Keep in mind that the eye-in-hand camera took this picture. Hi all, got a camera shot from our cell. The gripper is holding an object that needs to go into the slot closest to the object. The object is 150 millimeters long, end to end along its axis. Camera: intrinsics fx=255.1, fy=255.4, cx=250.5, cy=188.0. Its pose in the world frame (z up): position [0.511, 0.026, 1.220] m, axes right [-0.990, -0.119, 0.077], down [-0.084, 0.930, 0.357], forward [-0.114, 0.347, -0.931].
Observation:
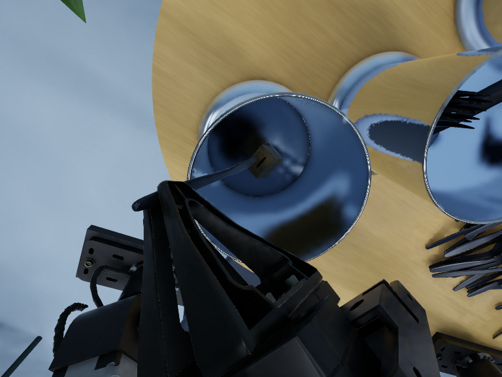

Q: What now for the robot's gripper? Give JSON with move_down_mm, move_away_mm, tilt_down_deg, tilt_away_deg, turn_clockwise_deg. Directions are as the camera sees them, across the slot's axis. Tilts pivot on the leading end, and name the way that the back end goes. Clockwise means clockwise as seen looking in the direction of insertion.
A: {"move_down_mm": -0.4, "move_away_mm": 1.7, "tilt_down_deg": -8, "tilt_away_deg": 8, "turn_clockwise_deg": 0}
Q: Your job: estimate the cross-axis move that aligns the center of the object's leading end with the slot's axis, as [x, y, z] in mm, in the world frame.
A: [1.5, -0.2, -1.0]
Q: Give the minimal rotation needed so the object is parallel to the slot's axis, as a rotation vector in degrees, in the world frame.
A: [6, 9, -2]
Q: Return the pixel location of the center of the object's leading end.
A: (254, 162)
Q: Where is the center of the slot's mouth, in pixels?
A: (261, 162)
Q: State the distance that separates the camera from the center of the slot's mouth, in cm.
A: 25.9 cm
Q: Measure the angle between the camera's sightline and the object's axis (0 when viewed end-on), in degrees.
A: 20
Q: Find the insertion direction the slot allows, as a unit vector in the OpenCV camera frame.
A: [0.45, -0.06, 0.89]
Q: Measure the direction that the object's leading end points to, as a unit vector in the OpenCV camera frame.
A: [0.33, -0.21, 0.92]
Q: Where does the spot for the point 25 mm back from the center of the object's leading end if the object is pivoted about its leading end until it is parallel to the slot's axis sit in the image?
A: (241, 161)
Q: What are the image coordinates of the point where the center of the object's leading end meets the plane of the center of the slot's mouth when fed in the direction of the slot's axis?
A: (262, 162)
